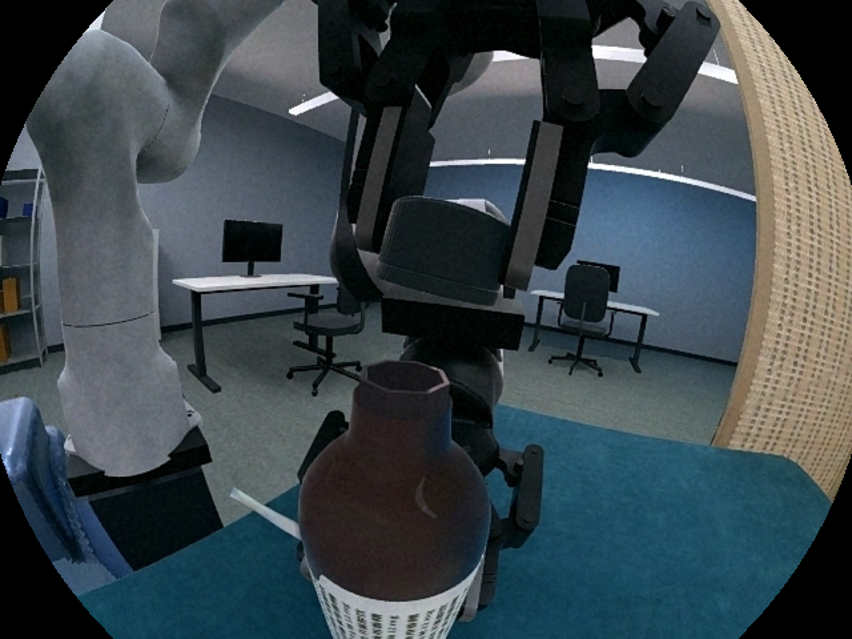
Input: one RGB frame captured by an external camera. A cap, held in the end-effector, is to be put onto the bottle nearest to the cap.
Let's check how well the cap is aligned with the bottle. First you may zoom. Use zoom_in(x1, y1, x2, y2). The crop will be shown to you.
zoom_in(260, 80, 610, 430)
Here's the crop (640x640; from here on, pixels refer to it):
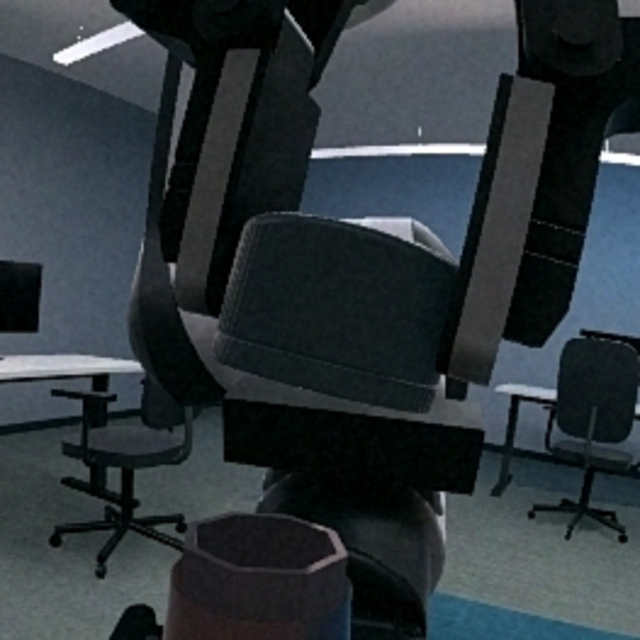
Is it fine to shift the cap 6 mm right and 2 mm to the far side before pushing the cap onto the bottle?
Not yet. That move goes the wrong way. Swing the cap's top 9° left, pivoting on its bottom. Move the cap 6 mm left and 2 mm to the far side. Then guide it straight on.
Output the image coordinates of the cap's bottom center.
(320, 383)
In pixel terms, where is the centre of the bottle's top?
(263, 538)
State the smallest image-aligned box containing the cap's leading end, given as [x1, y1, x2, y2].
[209, 356, 430, 415]
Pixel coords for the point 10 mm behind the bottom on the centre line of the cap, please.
(339, 309)
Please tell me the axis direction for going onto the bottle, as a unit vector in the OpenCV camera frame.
[-0.09, 0.98, 0.19]
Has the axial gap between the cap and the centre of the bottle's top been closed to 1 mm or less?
No
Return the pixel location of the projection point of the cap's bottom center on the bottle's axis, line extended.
(276, 377)
